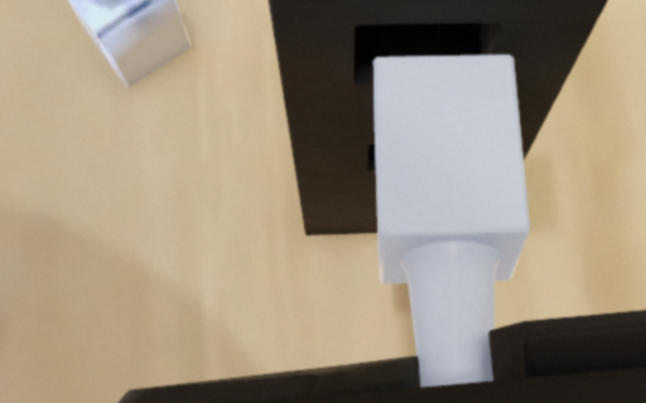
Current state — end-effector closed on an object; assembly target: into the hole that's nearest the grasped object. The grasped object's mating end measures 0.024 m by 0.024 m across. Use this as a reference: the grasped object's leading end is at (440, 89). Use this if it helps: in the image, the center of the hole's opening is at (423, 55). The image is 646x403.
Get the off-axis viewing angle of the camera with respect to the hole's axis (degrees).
64.9°

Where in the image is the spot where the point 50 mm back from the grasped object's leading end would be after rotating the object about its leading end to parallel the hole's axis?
(457, 365)

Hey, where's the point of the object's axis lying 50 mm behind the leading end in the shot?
(456, 358)

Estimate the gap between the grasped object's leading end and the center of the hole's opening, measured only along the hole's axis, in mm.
6 mm

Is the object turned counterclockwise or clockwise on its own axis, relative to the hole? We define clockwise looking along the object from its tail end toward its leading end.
counterclockwise

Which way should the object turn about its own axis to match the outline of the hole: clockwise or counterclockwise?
clockwise

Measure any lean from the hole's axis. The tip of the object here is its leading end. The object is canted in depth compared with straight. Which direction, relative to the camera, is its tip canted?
Away from the camera

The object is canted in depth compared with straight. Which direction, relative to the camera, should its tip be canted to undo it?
Toward the camera

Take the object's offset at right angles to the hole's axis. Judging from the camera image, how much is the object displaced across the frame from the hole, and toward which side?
3 mm toward the right

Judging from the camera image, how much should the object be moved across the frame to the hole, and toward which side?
3 mm toward the left

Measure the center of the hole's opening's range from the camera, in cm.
18.0 cm

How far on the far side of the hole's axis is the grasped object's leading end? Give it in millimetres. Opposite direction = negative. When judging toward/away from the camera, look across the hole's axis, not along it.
+2

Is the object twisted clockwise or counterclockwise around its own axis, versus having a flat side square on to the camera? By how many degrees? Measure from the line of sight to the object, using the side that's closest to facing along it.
clockwise, 4.8°

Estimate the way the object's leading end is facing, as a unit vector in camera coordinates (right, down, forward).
[-0.05, -0.92, 0.39]
